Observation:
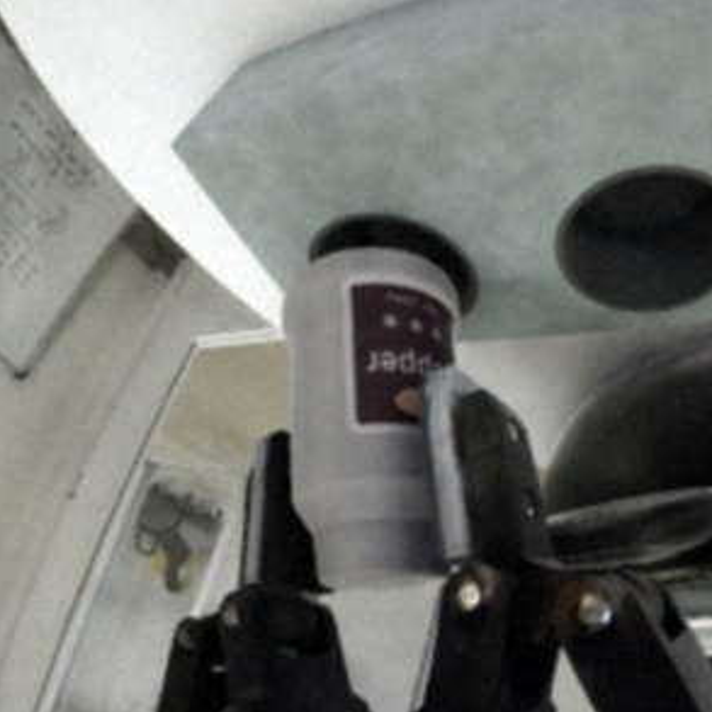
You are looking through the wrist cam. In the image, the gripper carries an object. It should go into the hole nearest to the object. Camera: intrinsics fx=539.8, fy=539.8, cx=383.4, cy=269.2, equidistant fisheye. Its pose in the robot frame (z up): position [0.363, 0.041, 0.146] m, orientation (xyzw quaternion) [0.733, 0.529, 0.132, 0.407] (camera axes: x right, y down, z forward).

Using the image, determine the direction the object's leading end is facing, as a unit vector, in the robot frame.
[-0.11, -0.25, -0.96]
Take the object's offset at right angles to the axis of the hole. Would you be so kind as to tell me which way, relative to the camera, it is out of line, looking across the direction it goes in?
Toward the camera
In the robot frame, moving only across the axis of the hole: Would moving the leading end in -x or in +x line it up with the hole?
+x
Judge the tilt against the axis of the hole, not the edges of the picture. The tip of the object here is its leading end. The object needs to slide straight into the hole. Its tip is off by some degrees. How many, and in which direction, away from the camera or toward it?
3.3 degrees, away from the camera.
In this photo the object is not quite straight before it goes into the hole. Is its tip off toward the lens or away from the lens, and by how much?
Away from the lens, 3.3°
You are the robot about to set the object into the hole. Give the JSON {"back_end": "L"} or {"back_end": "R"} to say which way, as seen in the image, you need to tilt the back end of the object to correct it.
{"back_end": "L"}
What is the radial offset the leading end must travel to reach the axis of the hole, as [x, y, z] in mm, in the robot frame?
[7.5, -1.1, 0.0]
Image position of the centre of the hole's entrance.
[391, 279]
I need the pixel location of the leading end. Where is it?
[370, 305]
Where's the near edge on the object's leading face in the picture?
[386, 245]
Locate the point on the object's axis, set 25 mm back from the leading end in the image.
[372, 390]
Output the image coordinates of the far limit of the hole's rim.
[377, 322]
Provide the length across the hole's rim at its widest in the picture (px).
161
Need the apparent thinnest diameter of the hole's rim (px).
103
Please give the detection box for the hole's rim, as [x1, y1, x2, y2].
[314, 219, 472, 328]
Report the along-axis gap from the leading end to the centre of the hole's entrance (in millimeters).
15.9
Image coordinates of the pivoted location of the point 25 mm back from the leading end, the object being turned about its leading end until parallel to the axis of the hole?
[343, 388]
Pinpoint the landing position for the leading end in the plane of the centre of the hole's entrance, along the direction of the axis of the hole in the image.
[384, 261]
